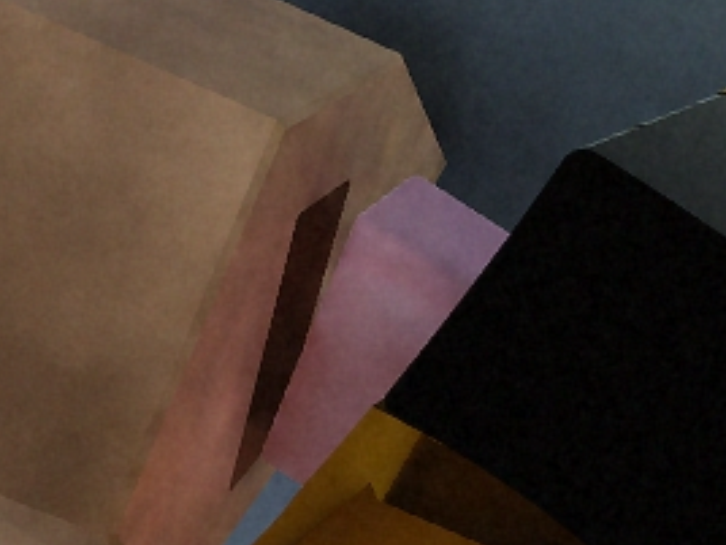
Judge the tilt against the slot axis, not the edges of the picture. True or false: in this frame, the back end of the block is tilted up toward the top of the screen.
False
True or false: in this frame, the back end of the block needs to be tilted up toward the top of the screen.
True
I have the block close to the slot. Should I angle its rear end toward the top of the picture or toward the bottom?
Top
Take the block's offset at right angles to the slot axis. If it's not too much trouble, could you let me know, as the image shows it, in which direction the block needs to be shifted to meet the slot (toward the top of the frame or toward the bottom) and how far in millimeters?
Toward the bottom of the frame, 3 mm
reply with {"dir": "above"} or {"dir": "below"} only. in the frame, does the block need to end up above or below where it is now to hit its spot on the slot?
{"dir": "below"}
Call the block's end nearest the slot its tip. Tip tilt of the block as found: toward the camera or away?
As found, the tip is tilted 2° away from the camera.
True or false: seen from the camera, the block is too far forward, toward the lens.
True
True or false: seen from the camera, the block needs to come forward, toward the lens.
False
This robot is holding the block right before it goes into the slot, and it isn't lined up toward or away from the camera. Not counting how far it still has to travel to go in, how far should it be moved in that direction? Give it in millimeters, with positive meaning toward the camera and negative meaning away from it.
-6 mm
